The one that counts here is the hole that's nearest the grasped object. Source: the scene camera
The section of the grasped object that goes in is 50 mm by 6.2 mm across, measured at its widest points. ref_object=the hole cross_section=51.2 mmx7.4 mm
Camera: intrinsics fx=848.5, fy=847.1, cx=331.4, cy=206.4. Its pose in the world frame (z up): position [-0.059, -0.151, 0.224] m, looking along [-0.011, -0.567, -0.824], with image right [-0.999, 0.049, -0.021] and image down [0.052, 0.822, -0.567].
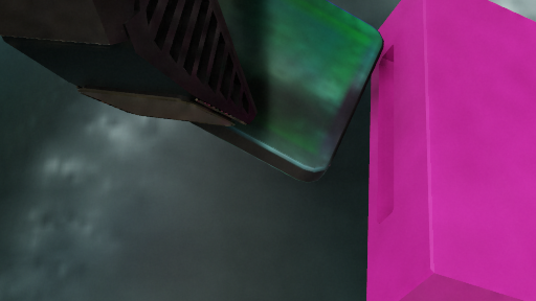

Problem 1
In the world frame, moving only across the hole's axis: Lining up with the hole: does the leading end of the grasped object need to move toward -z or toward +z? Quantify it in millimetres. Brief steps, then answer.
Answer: Move toward the bottom of the picture ≈ 2.0 mm, along [0.39, 0.69, -0.61]
Move away from the viewer ≈ -0.3 mm, along [0.28, -0.72, -0.63]
z: 2.0 × -0.61 + -0.3 × -0.63 = -1.0 mm
=> 1.0 mm -z
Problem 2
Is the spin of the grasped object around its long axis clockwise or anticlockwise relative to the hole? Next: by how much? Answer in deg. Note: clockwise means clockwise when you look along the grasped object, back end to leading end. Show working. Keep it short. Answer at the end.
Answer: Across its leading end, its midline runs from (322, 180) to (383, 46)
Matched to the hole, that would run from (324, 177) to (380, 49)
So it's rolled about 3° clockwise
=> 3° clockwise
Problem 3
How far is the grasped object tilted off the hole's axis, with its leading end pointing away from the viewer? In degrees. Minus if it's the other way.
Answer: -15
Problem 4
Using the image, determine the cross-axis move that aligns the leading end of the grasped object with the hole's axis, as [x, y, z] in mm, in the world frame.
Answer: [0.7, 1.6, -1.1]
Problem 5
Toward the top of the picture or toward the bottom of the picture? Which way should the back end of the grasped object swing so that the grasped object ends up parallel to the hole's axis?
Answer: Down
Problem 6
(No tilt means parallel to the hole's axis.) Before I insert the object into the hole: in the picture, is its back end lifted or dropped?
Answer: Lifted
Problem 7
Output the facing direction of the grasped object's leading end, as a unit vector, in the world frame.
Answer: [-0.85, 0.36, -0.38]
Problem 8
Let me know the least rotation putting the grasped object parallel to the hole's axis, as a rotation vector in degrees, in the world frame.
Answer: [-8, -4, 15]
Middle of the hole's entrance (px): (385, 129)
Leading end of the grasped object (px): (354, 108)
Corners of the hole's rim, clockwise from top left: (393, 42), (393, 210), (376, 226), (379, 60)
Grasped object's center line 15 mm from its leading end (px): (298, 77)
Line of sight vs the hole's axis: 67°
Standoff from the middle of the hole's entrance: 9.1 mm
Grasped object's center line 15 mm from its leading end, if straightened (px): (296, 87)
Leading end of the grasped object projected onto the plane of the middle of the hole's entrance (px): (388, 121)
